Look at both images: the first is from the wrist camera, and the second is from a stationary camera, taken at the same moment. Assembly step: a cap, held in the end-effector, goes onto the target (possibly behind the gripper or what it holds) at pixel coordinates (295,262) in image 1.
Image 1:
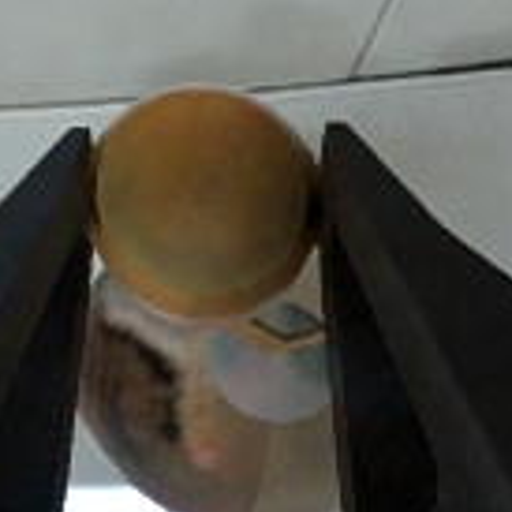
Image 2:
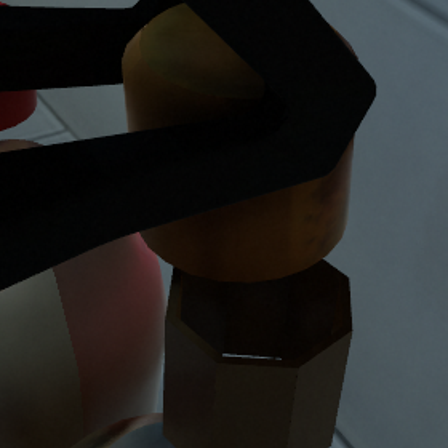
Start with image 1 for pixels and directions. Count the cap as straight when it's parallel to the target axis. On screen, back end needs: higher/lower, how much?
Higher, 2.5°
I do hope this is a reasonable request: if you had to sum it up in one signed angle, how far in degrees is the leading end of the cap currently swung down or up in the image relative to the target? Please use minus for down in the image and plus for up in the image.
+2.5°
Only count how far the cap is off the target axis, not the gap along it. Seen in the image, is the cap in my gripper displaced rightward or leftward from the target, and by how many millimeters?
Leftward, 15.5 mm
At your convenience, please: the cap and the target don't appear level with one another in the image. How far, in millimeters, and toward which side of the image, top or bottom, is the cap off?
Toward the top, 4.4 mm
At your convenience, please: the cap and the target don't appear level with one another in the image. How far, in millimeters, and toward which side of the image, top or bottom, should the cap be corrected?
Toward the bottom, 4.4 mm
